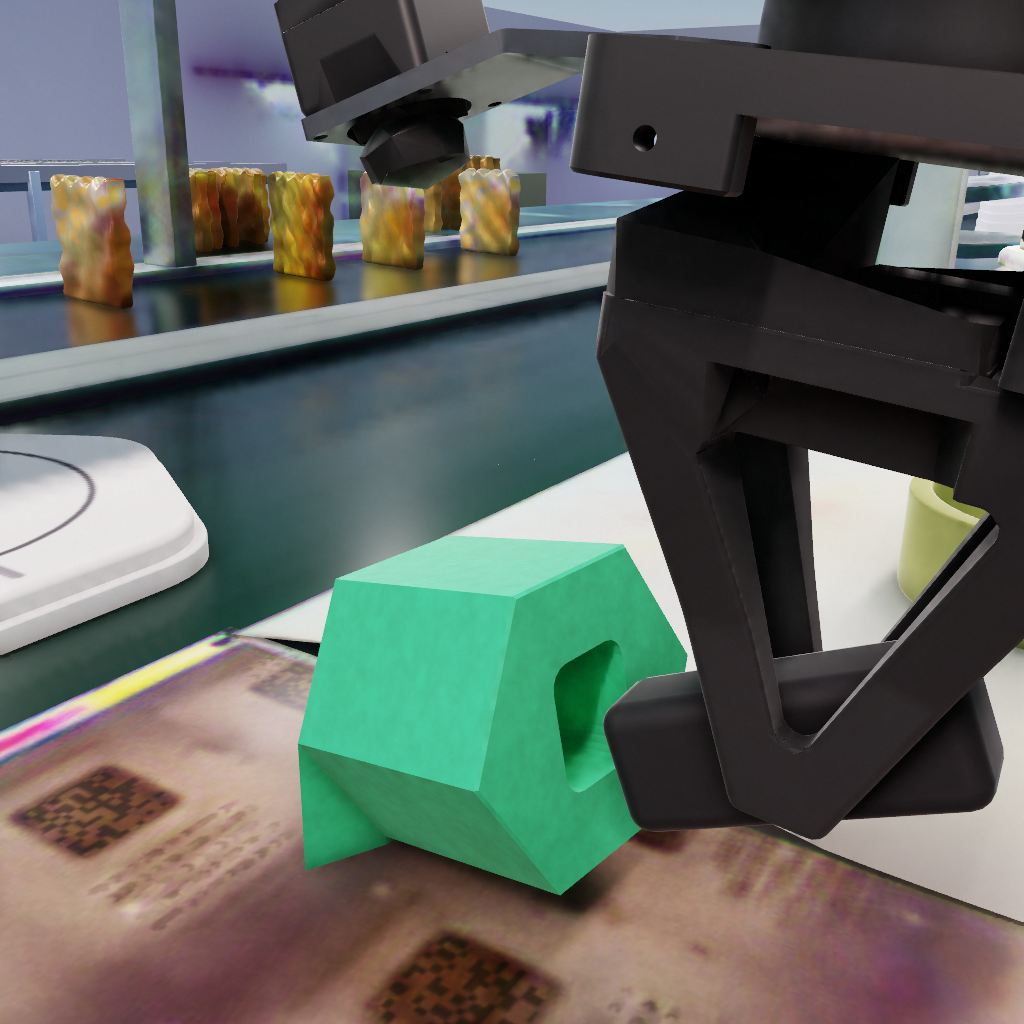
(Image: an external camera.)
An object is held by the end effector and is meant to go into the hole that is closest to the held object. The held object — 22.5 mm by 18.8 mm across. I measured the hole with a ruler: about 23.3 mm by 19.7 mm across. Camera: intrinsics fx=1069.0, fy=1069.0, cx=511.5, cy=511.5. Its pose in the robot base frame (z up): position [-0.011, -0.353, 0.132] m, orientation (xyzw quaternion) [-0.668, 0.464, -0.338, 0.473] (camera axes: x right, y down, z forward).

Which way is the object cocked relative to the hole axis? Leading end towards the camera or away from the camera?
Towards

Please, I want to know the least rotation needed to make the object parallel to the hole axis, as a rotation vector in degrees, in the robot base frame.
[9, -6, -12]

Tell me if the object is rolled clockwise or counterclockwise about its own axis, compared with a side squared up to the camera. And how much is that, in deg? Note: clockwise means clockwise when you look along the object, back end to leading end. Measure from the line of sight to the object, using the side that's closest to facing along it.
Counterclockwise, 21 deg

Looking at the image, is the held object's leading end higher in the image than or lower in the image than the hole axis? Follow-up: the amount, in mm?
Lower, 5.4 mm

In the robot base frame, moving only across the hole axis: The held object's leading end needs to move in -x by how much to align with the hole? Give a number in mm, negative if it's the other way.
-1.1

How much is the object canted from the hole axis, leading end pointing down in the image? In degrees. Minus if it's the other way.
16

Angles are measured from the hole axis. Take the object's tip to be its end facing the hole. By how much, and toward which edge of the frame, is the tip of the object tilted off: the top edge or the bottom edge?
16° toward the bottom edge

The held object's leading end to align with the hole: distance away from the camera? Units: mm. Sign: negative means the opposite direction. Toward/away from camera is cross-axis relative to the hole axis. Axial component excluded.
-2.2

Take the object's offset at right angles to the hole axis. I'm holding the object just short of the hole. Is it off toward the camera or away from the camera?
It's off away from the camera.

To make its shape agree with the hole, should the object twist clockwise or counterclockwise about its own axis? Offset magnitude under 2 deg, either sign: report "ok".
ok

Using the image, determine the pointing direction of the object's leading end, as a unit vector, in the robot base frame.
[0.12, 0.91, -0.38]
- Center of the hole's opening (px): (595, 714)
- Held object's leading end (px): (631, 754)
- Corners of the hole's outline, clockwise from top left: (550, 672), (619, 633), (636, 753), (570, 800)
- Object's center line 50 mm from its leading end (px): (932, 722)
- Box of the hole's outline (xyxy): [550, 633, 636, 800]
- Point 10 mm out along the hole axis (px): (642, 723)
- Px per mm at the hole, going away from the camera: 3.4
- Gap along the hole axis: 7.3 mm
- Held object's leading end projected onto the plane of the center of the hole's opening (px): (597, 747)
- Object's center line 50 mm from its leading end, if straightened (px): (923, 816)
